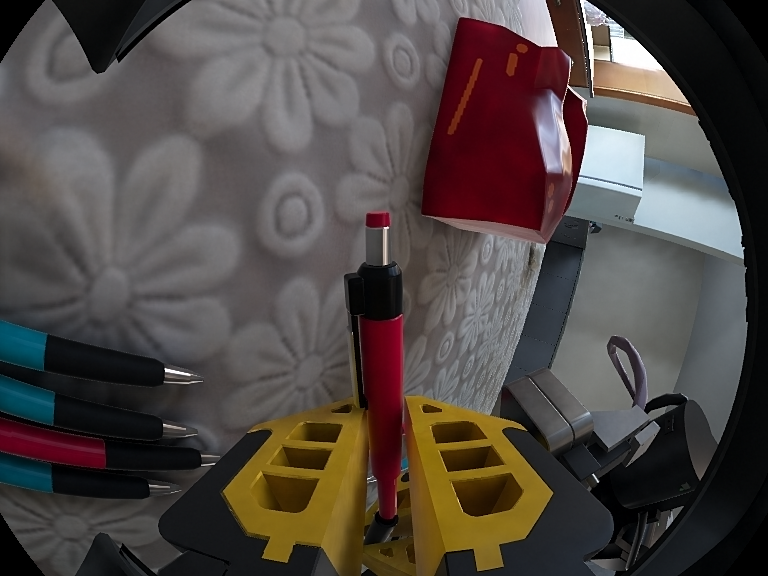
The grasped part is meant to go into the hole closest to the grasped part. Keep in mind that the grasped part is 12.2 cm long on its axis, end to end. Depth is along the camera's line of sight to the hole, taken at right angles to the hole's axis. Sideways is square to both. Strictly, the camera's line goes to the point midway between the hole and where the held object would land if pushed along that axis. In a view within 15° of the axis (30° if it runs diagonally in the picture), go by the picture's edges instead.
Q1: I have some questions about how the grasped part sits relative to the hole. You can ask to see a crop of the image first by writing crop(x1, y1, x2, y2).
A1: crop(350, 440, 450, 540)
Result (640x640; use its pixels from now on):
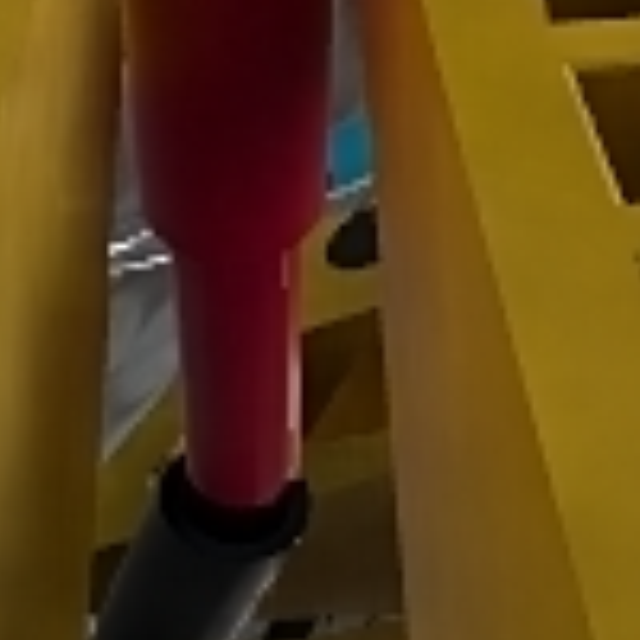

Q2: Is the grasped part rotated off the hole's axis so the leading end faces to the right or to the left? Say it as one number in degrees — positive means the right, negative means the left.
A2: 12.1

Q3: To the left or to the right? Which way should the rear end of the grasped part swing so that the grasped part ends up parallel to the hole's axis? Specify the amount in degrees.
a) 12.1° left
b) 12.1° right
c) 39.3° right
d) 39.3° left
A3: b

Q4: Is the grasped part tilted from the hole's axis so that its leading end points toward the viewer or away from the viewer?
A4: Away

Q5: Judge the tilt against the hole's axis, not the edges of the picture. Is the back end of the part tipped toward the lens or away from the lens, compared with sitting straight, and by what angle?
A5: Toward the lens, 5.4°

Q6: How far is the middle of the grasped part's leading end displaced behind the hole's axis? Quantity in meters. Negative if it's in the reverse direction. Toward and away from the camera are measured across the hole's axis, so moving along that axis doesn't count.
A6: 0.0020

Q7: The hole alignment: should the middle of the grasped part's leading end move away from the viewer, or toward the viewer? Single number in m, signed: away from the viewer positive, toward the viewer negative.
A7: -0.0020

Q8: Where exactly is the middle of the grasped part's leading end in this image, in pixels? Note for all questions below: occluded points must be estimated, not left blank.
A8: (242, 462)

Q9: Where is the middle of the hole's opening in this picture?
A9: (234, 498)

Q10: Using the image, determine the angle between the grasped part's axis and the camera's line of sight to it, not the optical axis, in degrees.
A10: 27.0

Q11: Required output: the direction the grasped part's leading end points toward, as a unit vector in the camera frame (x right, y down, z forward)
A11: [0.03, 0.93, 0.36]

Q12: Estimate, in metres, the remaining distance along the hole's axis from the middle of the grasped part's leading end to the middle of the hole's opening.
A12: 0.0019 m

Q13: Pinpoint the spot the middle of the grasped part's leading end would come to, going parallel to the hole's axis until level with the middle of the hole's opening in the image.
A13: (236, 473)

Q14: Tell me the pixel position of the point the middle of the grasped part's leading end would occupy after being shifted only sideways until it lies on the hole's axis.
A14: (240, 487)

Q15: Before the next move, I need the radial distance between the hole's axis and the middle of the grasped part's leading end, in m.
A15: 0.0021
